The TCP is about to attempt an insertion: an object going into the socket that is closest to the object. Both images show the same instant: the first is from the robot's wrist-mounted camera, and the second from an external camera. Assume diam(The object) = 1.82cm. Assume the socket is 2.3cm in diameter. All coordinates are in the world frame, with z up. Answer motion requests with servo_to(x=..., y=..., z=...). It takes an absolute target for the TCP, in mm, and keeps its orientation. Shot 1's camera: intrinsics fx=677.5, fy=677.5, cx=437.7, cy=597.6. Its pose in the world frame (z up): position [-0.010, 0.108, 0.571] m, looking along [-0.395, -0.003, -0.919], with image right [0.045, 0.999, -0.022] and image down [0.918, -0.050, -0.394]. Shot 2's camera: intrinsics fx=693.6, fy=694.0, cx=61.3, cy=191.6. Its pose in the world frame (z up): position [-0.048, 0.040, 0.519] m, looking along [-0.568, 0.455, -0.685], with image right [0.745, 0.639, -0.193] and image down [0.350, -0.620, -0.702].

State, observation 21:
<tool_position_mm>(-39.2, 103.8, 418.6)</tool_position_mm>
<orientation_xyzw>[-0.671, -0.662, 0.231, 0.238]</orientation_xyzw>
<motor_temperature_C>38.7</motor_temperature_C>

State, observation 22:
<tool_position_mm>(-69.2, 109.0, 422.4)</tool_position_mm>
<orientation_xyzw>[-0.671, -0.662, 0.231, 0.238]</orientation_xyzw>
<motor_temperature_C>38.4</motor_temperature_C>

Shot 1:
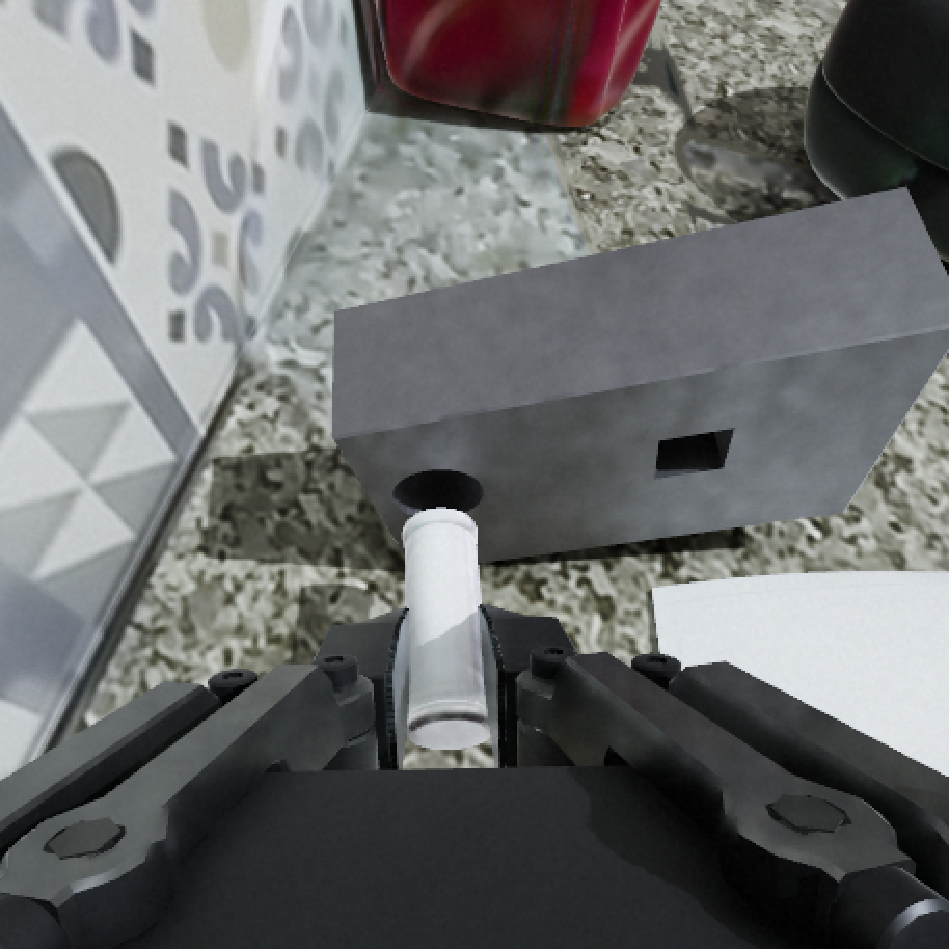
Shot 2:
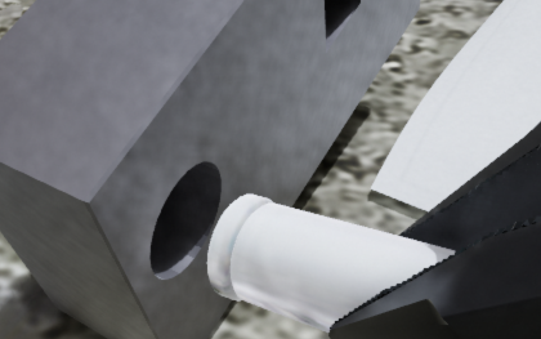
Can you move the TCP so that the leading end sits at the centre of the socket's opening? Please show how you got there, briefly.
Now at (-69.2, 109.0, 422.4)
Move by (-9.8, 0.0, 0.4)
x: -69.2 - 9.8 = -79.0
y: 109.0 + 0.0 = 109.0
z: 422.4 + 0.4 = 422.8
Answer: servo_to(x=-79.0, y=109.0, z=422.8)
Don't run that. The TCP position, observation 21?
(-39.2, 103.8, 418.6)
